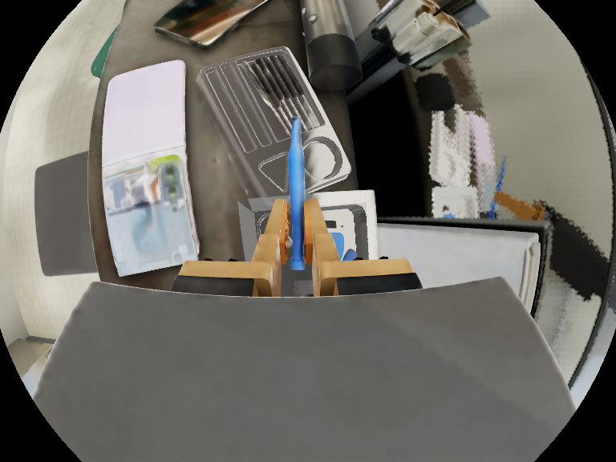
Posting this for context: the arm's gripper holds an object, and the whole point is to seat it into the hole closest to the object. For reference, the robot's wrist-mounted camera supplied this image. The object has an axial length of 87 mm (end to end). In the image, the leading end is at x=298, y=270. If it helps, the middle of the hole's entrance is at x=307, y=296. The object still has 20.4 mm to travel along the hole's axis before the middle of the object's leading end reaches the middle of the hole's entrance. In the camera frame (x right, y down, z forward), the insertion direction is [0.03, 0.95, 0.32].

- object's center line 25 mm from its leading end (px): x=297, y=234
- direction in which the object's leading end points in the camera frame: [0.00, 0.88, 0.47]
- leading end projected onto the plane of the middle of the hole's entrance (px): x=299, y=297
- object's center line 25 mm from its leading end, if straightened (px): x=296, y=231
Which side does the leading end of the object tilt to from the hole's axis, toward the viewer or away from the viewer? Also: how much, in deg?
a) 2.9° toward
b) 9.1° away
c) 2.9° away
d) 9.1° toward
b
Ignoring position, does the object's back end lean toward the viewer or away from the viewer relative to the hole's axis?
toward
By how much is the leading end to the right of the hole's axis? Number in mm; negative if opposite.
-5
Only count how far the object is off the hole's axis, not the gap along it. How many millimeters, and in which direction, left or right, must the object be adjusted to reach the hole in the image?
5 mm, right
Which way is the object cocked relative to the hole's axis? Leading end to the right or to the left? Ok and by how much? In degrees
1.3° left
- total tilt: 9.2°
